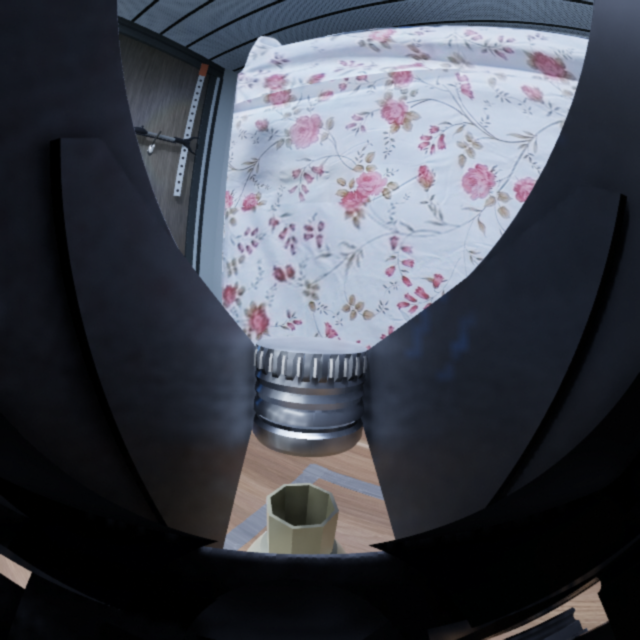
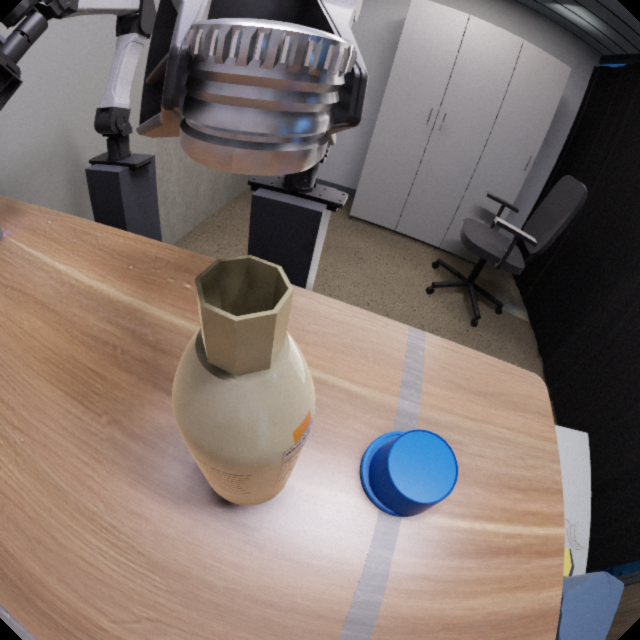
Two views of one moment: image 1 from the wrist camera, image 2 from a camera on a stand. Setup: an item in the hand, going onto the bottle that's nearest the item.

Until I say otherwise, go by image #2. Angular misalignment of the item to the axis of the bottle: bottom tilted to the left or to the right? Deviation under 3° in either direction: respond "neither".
neither
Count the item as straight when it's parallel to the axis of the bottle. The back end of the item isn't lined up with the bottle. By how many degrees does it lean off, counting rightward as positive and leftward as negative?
+1.7°
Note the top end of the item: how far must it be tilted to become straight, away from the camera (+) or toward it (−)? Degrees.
7.0°
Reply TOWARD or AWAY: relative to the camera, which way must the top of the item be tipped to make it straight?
AWAY
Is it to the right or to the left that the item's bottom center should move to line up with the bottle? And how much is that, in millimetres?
right, 0.4 mm
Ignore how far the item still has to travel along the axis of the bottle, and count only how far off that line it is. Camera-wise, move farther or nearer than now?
Nearer
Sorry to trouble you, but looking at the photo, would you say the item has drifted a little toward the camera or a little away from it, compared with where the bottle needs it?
away
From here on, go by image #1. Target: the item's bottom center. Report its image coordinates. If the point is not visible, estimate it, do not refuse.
(307, 434)
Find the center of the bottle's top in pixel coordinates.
(302, 504)
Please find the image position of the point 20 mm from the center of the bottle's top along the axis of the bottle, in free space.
(305, 463)
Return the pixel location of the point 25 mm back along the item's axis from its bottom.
(311, 354)
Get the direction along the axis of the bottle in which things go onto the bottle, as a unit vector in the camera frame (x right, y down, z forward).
[-0.08, 0.98, 0.17]
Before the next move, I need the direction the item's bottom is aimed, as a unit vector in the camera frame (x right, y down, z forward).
[-0.06, 1.00, 0.05]
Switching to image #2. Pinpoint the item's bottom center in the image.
(252, 145)
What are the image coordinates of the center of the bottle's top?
(243, 283)
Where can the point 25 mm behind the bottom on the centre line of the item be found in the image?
(271, 41)
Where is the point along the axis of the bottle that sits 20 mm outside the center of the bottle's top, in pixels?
(247, 219)
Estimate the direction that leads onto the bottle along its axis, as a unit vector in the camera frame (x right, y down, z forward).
[-0.20, 0.68, 0.71]
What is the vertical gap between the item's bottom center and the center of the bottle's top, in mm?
36.1 mm
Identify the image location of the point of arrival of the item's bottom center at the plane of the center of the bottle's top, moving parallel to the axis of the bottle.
(242, 267)
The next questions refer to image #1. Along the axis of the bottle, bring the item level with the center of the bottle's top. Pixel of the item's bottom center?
(301, 517)
